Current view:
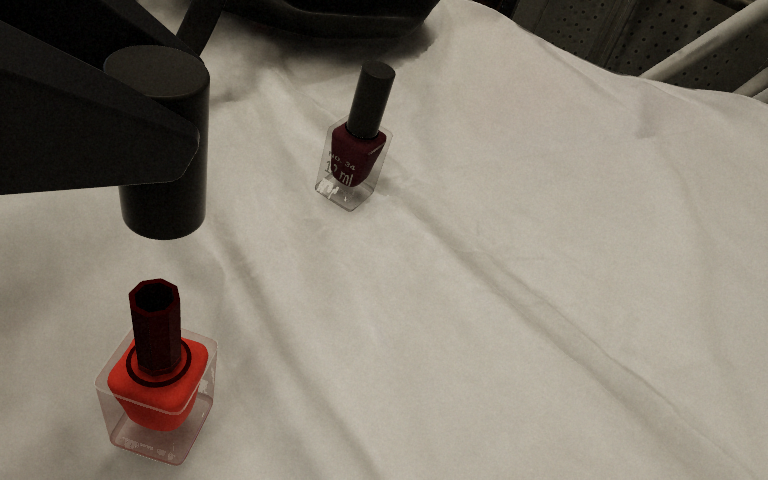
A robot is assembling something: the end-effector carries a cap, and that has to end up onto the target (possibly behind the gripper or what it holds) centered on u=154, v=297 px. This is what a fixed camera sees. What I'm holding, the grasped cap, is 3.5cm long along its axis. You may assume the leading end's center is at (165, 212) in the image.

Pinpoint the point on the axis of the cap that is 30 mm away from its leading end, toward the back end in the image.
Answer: (159, 92)

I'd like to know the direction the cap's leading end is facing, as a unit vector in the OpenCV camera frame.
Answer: [-0.26, 0.67, 0.70]

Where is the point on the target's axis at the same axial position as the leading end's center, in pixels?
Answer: (147, 206)

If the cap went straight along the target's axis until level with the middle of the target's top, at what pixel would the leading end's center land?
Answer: (169, 301)

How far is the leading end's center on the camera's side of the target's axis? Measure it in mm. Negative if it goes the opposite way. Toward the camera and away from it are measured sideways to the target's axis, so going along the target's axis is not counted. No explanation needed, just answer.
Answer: 2.0

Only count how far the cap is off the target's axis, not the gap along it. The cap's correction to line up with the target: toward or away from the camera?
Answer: Away

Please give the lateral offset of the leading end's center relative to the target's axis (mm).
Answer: 4.0 mm
